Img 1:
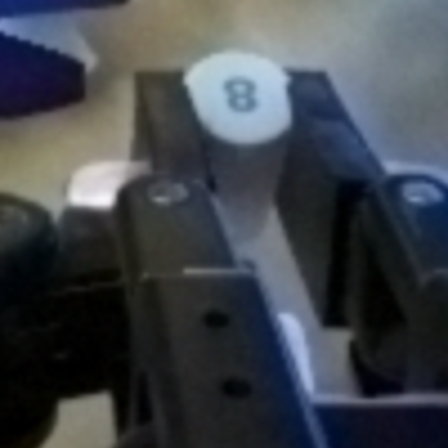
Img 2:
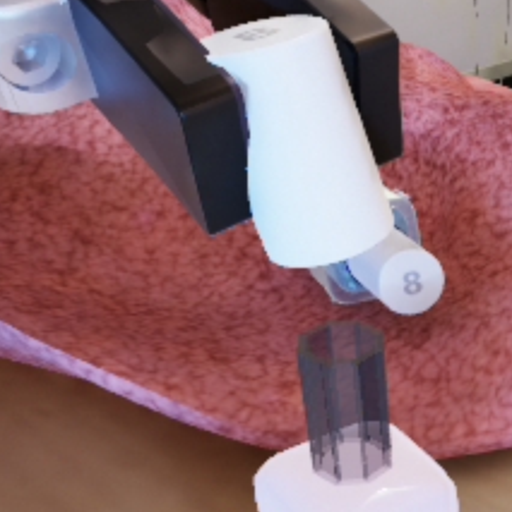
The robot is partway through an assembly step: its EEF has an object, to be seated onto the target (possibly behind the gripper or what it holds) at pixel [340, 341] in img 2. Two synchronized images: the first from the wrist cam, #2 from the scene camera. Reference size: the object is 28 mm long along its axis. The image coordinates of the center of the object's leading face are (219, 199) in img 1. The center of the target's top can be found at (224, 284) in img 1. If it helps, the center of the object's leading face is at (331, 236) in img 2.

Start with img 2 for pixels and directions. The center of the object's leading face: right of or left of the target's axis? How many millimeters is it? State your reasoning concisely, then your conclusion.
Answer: Leading end at (331, 236), target at (340, 341)
Gap along the axis ≈ 18.9 mm
Pushed straight on, it lands at (343, 350)
Its miss has a component of 2.2 px right
Scale that way ≈ 6.82 px/mm
Offset = 2.2 / 6.82 = 0.3 mm
Answer: 0.3 mm right
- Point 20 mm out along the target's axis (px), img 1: (214, 208)
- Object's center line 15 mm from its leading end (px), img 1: (230, 145)
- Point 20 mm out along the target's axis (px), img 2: (327, 221)
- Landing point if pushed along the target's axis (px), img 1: (228, 271)

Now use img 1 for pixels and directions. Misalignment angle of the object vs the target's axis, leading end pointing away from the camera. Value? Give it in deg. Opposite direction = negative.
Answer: 8

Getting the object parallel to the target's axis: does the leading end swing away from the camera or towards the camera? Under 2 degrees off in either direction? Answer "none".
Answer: Towards
